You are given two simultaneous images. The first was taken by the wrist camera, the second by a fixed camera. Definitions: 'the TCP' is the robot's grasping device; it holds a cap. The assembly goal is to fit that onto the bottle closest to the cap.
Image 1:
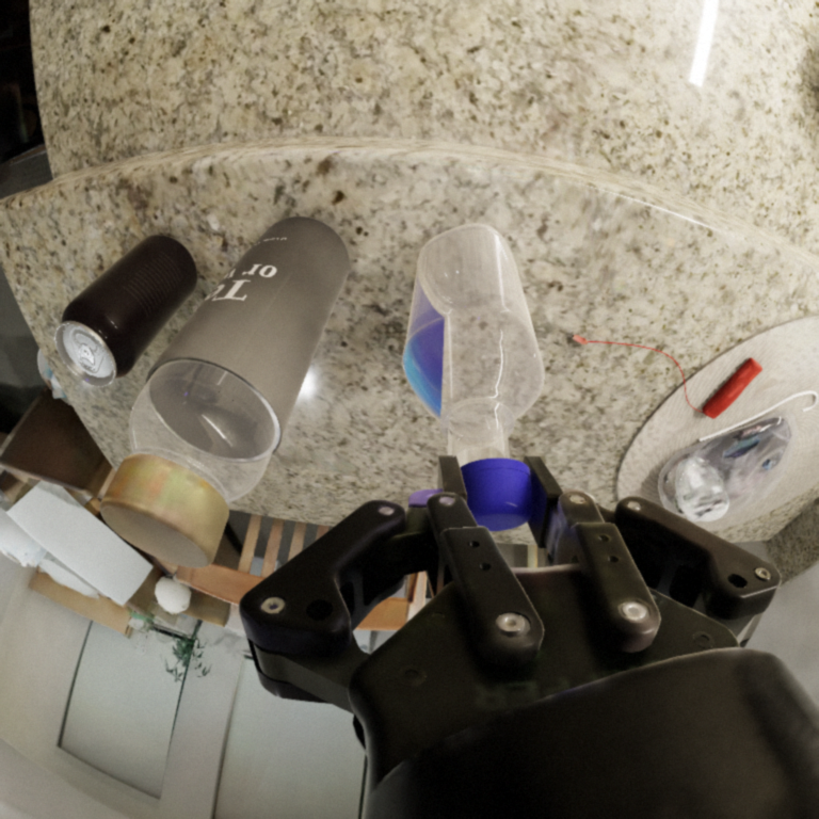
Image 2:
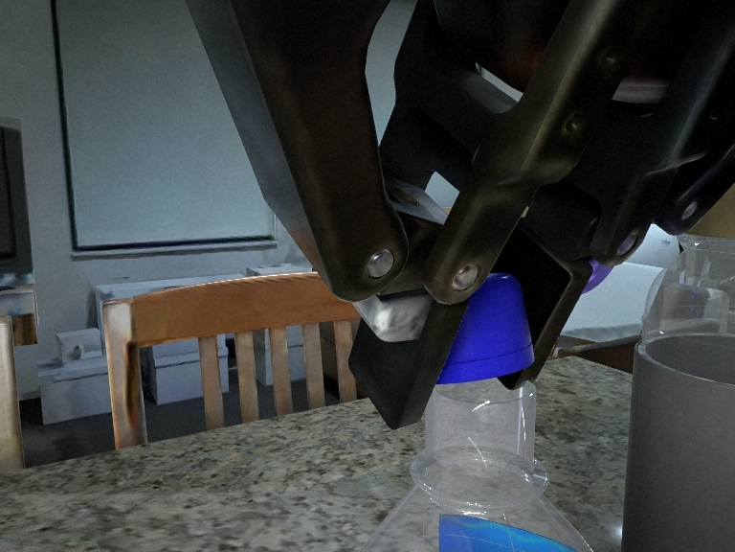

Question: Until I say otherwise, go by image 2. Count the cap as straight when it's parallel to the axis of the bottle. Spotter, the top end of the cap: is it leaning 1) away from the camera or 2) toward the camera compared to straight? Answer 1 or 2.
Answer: 1
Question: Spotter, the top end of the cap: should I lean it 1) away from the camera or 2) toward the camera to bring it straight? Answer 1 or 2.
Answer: 2
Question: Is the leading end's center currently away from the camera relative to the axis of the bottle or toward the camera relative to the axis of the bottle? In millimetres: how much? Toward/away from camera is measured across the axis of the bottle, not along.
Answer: Toward, 4.0 mm
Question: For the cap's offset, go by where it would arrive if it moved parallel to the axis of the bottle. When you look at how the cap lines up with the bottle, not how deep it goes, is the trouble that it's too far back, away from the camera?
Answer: No
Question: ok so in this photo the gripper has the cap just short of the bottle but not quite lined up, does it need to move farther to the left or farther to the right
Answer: farther to the right
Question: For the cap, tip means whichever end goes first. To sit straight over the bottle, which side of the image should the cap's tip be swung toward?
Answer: Left
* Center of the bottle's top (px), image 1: [478, 464]
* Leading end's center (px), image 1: [491, 474]
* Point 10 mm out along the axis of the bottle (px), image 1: [479, 484]
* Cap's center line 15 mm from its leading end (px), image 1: [494, 510]
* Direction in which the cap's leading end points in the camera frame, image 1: [0.03, -0.84, 0.54]
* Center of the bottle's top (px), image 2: [480, 385]
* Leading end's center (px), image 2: [466, 368]
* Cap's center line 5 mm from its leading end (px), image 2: [463, 346]
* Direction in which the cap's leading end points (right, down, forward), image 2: [0.16, 0.99, 0.02]
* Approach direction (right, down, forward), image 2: [0.01, 0.99, 0.16]
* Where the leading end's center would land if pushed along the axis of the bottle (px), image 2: [466, 391]
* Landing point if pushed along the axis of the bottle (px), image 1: [491, 463]
